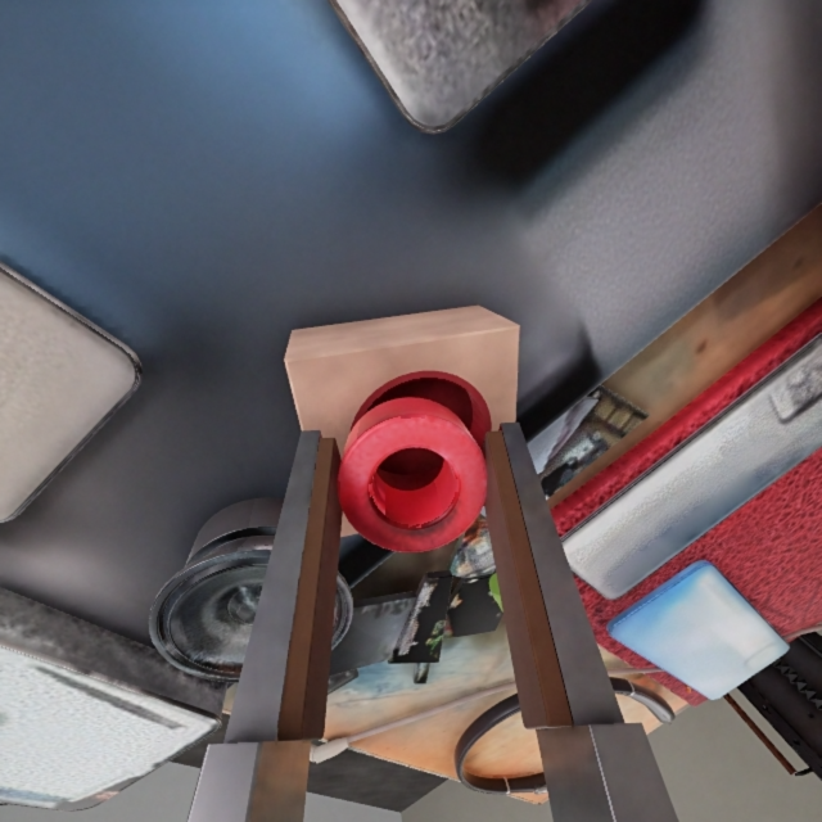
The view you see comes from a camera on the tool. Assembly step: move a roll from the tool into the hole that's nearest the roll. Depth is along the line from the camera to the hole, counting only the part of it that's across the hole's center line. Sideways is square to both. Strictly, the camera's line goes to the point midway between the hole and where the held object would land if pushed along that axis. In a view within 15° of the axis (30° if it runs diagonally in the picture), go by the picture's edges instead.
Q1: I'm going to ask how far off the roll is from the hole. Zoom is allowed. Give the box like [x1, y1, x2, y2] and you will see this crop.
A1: [220, 280, 520, 580]
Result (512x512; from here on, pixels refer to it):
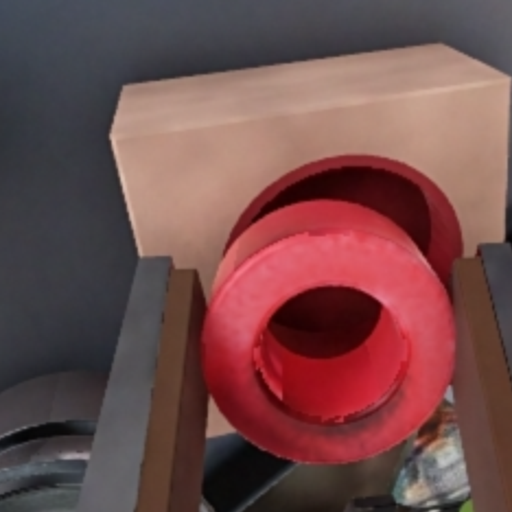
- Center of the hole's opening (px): [345, 272]
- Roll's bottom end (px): [322, 304]
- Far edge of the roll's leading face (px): [361, 394]
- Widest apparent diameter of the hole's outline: 225 px
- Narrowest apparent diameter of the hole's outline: 190 px
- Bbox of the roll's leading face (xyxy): [212, 198, 430, 402]
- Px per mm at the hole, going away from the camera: 5.6
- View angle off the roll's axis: 23 degrees
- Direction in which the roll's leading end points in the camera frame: [-0.07, -0.27, 0.96]
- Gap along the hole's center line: 7.0 mm
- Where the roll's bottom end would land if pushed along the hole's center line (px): [313, 279]
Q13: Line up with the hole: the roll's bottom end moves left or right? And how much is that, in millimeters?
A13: Right, 5.0 mm
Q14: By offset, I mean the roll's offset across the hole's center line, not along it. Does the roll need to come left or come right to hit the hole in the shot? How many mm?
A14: Right, 5.0 mm
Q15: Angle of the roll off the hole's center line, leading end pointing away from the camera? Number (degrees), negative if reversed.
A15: 12
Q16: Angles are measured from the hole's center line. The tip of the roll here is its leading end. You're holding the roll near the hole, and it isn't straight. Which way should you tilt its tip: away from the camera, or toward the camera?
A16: toward
